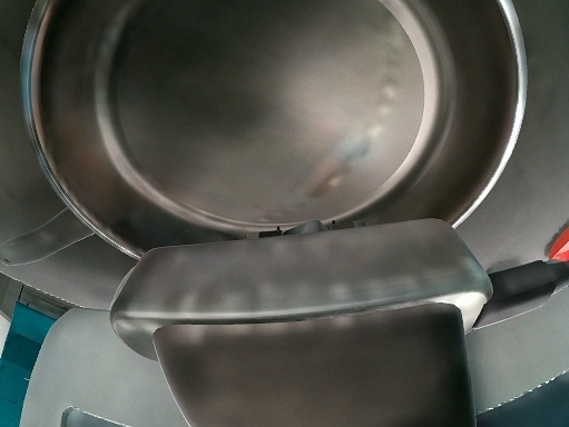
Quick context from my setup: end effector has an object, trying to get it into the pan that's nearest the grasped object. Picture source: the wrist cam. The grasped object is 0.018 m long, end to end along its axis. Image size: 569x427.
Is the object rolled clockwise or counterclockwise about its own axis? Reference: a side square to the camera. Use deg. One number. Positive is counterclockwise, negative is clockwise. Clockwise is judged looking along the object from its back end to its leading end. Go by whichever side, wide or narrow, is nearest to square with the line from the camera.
26
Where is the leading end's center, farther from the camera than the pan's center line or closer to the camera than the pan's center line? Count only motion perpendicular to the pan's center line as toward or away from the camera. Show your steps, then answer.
Leading end at (308,232), pan at (272,180)
Gap along the axis ≈ 13.6 mm
Pushed straight in, it lands at (305,208)
Its miss has a component of 29.8 px farther from the camera
Scale that way ≈ 1.5 px/mm
Offset = 29.8 / 1.5 = 19.9 mm
Answer: Farther
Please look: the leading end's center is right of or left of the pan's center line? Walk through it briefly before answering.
Leading end at (308,232), pan at (272,180)
Gap along the axis ≈ 13.6 mm
Pushed straight in, it lands at (305,208)
Its miss has a component of 31.7 px right
Scale that way ≈ 2.24 px/mm
Offset = 31.7 / 2.24 = 14.2 mm
Answer: Right
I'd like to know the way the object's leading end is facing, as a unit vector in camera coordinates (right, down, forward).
[-0.03, -0.78, 0.62]
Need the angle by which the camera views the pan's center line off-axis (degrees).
45
